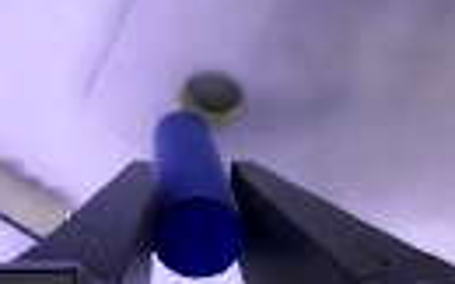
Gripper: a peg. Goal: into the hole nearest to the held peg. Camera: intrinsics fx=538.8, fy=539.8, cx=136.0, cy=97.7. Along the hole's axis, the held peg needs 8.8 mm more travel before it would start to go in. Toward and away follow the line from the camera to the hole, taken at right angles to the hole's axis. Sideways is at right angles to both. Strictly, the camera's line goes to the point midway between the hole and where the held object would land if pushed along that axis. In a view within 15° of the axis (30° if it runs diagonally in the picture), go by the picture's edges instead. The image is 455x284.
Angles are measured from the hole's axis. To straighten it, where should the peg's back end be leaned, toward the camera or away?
It should be leaned away from the camera.

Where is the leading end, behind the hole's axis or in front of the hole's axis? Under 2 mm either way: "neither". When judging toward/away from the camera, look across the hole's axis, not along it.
Behind

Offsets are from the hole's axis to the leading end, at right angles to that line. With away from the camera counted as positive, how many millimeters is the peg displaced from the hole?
10.0 mm

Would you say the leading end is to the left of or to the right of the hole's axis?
Left

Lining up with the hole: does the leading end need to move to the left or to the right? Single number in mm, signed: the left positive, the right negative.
-2.6

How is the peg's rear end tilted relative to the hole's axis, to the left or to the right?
Right

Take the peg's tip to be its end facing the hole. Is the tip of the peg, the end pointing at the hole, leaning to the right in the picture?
No
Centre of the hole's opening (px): [210, 100]
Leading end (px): [182, 139]
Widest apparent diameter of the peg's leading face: 61 px
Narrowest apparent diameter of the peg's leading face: 57 px
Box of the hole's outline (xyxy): [179, 69, 242, 129]
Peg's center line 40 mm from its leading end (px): [194, 213]
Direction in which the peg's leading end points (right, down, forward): [0.03, -0.28, 0.96]
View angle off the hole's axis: 17°
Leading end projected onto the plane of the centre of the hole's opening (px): [187, 128]
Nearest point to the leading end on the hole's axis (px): [206, 109]
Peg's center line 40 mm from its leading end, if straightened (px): [148, 210]
